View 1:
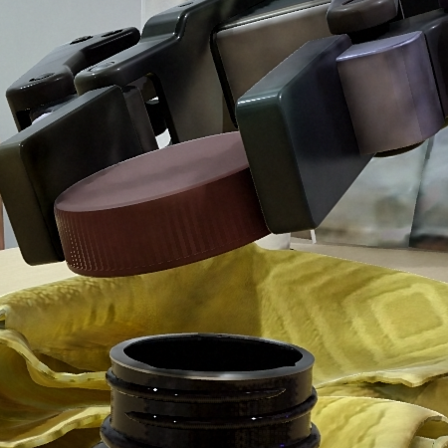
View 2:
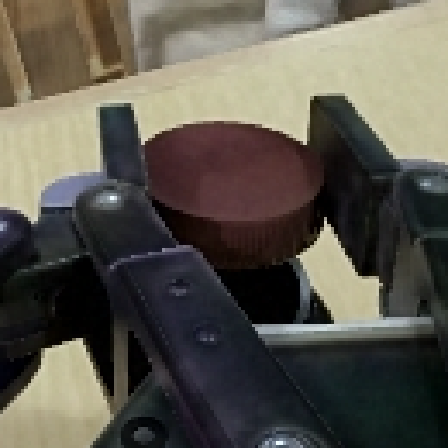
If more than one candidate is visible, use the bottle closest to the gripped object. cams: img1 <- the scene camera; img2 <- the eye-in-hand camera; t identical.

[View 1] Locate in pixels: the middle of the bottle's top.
(211, 352)
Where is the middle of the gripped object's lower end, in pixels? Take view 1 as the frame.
(188, 229)
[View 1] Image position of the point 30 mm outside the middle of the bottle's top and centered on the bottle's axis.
(215, 176)
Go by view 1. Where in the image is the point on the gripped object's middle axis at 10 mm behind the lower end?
(171, 171)
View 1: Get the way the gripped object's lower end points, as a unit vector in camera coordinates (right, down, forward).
[0.28, 0.93, 0.23]
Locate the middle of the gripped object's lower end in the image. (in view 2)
(225, 207)
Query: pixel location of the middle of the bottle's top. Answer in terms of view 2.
(231, 290)
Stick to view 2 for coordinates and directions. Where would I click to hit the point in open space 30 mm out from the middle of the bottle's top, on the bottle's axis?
(217, 206)
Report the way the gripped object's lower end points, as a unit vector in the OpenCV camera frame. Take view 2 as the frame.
[0.01, 0.90, 0.43]
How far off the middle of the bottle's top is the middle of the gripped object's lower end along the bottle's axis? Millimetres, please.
21.5 mm
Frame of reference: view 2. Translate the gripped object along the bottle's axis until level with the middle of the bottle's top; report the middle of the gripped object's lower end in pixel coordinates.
(234, 266)
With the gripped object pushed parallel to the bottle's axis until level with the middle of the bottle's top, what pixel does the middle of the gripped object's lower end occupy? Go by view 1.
(185, 357)
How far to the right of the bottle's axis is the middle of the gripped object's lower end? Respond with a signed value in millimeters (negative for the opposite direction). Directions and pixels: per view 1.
-4.4
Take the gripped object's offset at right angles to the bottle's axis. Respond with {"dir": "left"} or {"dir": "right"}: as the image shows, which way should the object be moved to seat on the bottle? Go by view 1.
{"dir": "right"}
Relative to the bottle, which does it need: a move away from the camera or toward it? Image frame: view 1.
away
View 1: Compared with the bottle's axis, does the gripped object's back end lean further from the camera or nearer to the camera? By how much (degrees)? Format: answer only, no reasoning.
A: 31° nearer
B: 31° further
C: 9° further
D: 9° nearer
D
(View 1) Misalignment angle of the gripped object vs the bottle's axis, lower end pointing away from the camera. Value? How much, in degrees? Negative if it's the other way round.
9
